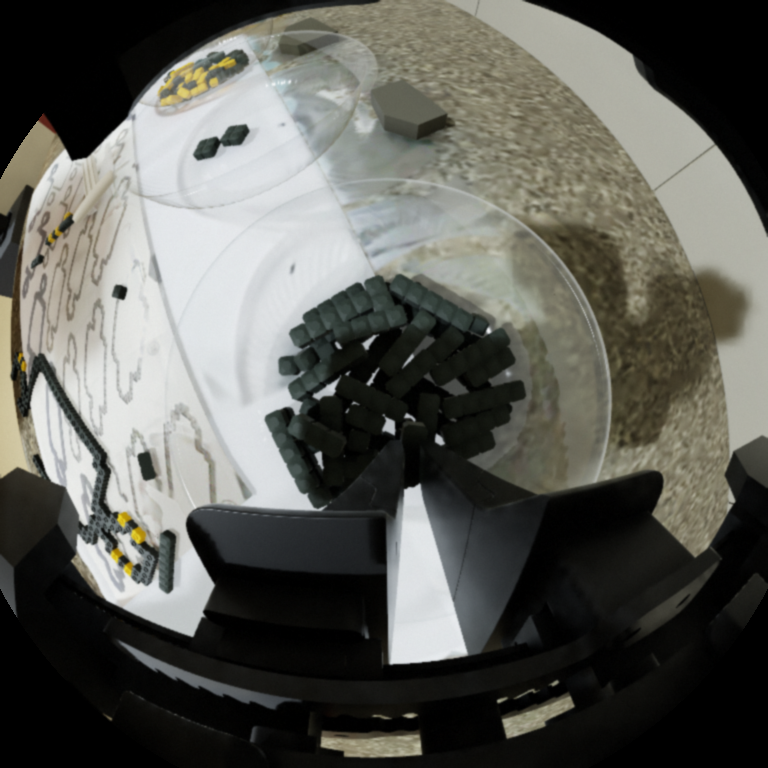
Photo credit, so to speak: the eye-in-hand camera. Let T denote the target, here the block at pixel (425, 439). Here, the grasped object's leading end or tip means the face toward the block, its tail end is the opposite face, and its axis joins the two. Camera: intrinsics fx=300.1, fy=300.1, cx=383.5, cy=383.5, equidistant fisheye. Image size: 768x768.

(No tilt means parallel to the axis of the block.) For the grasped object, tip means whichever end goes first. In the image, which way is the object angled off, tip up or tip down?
Tip up
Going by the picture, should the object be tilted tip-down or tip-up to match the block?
tip-down
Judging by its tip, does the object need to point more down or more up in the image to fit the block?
down
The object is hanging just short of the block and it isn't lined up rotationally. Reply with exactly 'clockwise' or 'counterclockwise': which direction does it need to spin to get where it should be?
counterclockwise
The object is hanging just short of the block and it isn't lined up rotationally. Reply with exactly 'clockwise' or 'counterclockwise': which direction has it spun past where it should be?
clockwise
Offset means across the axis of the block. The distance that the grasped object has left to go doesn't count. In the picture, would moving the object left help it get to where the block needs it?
No
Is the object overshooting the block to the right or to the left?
left
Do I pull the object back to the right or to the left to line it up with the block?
right
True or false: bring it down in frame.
False
